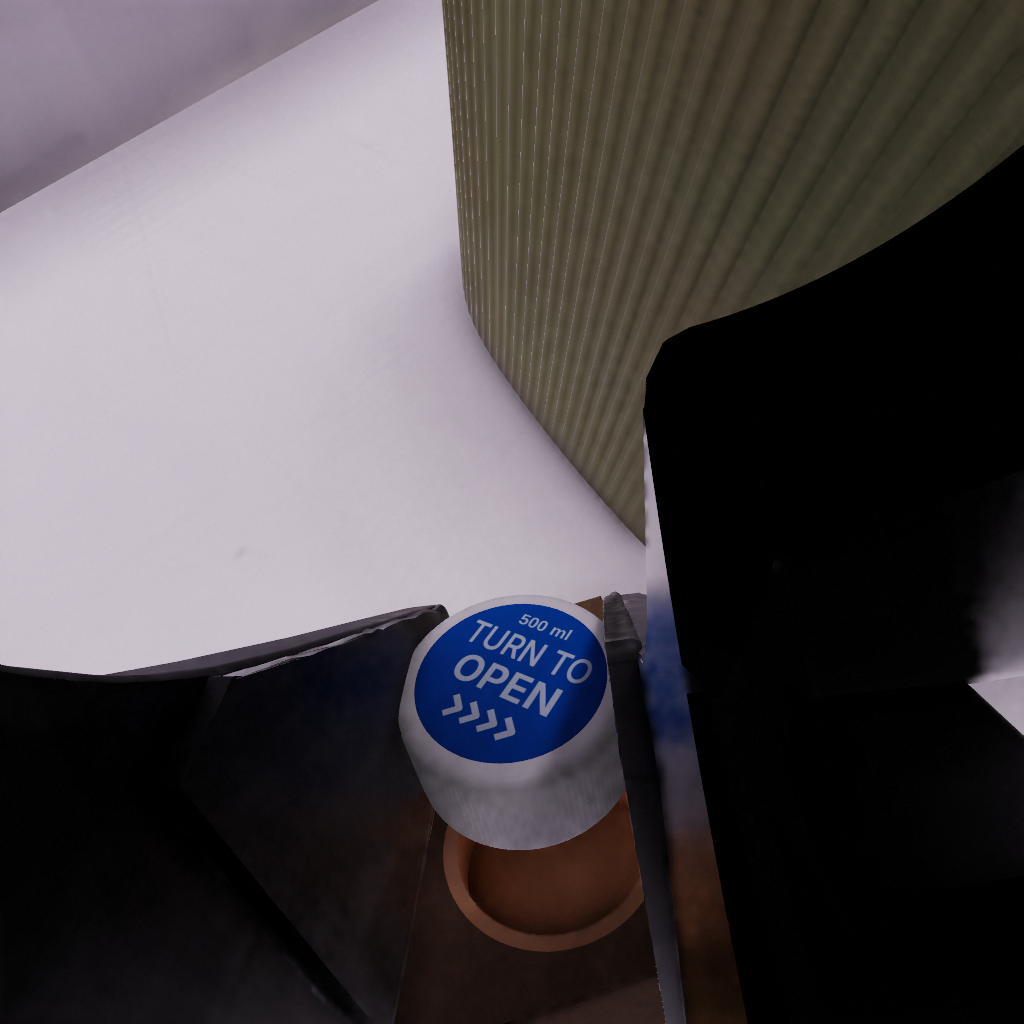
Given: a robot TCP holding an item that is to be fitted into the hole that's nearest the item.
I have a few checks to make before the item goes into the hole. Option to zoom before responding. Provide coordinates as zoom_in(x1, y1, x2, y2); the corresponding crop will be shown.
zoom_in(330, 524, 830, 1024)
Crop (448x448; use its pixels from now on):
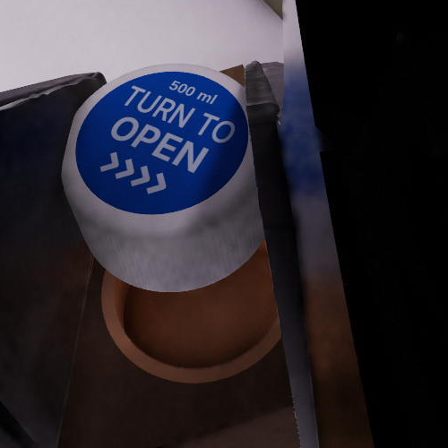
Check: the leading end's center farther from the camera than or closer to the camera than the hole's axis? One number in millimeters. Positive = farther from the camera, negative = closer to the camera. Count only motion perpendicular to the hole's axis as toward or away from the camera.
-5
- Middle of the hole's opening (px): (197, 279)
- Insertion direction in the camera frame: [0.18, 0.82, 0.54]
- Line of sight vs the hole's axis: 33°
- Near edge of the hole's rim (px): (219, 364)
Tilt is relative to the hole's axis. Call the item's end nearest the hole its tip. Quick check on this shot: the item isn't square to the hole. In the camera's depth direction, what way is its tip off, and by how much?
Away from the camera, 6°
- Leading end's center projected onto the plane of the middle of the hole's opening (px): (203, 303)
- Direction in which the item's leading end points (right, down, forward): [0.16, 0.77, 0.62]
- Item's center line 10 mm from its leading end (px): (166, 156)
